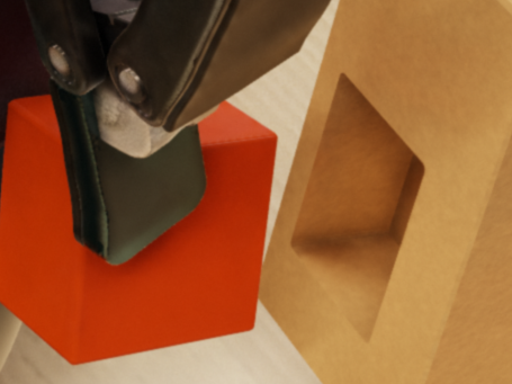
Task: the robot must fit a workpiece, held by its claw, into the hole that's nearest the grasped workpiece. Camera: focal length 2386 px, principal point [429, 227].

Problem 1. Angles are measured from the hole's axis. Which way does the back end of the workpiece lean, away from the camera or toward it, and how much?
Toward the camera, 3 degrees.
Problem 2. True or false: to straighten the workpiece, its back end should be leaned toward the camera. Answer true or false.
false
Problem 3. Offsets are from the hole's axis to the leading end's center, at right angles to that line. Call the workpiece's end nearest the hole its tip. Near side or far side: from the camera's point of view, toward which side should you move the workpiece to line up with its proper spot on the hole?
Near side
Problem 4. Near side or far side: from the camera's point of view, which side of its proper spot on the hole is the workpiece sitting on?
Far side
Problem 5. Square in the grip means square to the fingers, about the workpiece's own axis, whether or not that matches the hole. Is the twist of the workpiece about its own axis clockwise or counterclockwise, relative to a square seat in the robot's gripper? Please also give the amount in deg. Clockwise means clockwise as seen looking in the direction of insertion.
7 deg counterclockwise
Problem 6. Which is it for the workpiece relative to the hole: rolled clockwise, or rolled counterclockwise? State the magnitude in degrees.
13 deg counterclockwise
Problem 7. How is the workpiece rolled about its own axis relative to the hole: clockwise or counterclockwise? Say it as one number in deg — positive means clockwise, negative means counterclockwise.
-13
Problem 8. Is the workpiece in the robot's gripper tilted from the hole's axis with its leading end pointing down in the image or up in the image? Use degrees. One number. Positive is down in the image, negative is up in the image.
-2
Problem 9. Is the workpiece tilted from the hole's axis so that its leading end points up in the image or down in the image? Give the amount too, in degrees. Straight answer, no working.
2 deg up
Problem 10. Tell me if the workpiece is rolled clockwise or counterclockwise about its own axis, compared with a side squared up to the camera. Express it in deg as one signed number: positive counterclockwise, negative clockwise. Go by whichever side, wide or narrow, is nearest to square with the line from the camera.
-28
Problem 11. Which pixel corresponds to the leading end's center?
[224, 203]
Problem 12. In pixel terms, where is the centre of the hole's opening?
[354, 208]
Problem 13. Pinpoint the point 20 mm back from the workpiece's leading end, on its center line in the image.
[123, 218]
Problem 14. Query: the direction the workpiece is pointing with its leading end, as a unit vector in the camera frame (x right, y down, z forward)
[0.78, -0.14, 0.60]
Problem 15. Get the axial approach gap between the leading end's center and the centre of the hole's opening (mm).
22
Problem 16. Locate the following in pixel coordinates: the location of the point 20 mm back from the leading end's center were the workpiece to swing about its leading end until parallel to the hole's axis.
[120, 214]
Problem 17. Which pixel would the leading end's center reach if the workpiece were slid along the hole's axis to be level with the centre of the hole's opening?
[332, 190]
